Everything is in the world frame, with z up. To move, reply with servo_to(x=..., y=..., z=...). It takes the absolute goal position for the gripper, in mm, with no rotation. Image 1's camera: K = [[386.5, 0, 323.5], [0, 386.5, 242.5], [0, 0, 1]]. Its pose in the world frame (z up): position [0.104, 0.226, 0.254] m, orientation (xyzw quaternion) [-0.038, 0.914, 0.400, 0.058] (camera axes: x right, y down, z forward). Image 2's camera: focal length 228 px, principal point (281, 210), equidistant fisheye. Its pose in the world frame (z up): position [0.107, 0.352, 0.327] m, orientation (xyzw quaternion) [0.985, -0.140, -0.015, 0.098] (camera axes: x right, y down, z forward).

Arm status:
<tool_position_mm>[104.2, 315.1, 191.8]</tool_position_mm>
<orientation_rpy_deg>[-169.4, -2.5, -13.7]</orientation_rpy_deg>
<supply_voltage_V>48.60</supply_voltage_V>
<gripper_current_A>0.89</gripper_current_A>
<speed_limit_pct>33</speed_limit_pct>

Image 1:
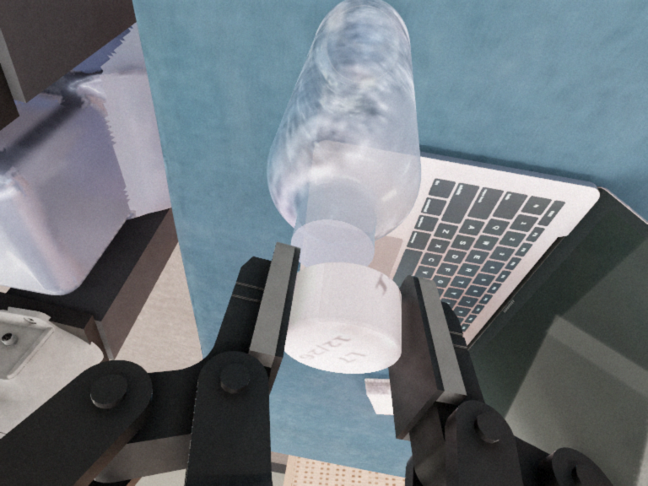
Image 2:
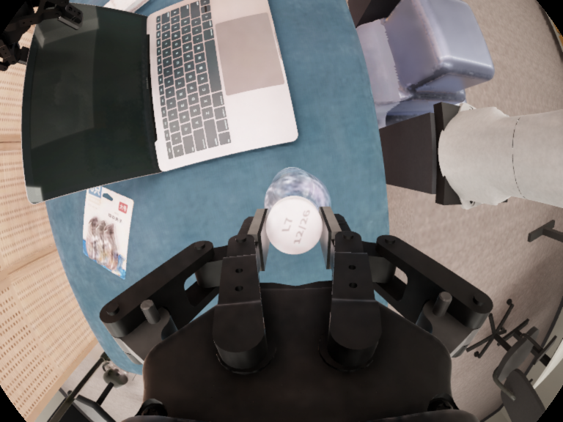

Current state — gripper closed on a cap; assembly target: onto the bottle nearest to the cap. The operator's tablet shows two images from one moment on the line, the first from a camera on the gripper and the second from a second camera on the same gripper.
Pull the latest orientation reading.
[-169.4, -2.5, -13.7]

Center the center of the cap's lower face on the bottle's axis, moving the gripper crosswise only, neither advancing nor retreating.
servo_to(x=109.6, y=313.4, z=191.8)

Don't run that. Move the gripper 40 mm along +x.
servo_to(x=144.2, y=315.1, z=191.8)
